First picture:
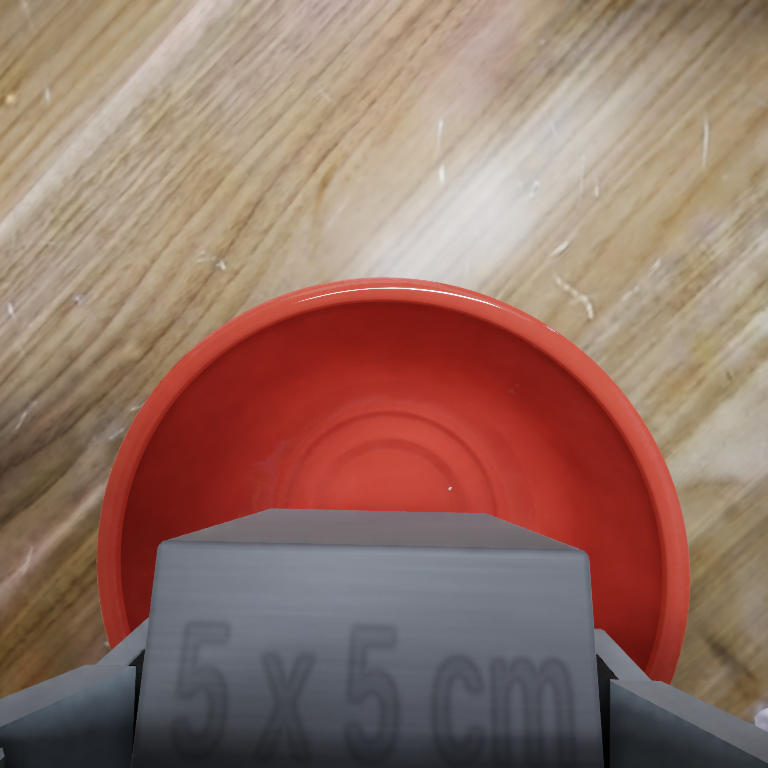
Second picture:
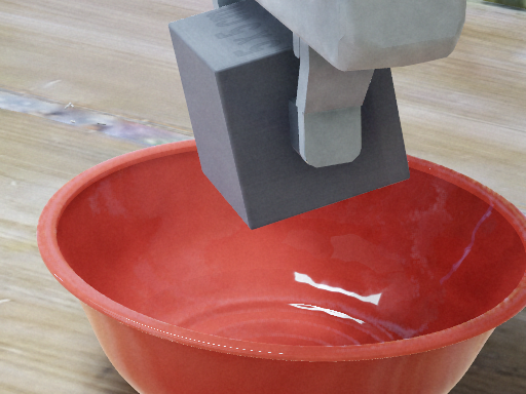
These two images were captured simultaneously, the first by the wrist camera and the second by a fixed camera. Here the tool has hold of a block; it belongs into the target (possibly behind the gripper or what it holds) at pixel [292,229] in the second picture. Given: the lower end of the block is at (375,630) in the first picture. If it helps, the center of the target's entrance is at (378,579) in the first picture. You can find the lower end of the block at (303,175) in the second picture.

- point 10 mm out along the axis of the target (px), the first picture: (375,598)
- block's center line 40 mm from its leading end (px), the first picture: (370,731)
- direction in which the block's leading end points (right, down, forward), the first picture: [0.00, 0.20, 0.98]
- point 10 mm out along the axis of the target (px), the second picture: (294,201)
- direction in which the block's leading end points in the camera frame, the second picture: [0.20, 0.89, 0.42]
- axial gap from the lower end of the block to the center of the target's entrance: 18.4 mm
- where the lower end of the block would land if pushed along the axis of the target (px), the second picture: (300,227)
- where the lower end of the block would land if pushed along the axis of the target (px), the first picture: (381,589)
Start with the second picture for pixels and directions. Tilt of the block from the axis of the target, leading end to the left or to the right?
right
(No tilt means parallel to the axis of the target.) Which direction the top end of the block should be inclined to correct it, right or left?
It should be inclined to the right.
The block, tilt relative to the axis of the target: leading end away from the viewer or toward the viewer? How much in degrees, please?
away, 2°
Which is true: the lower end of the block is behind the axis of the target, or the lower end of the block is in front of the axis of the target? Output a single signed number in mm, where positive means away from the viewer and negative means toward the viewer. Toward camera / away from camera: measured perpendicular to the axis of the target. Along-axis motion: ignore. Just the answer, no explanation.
1.9
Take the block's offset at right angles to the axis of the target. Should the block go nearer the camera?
Yes
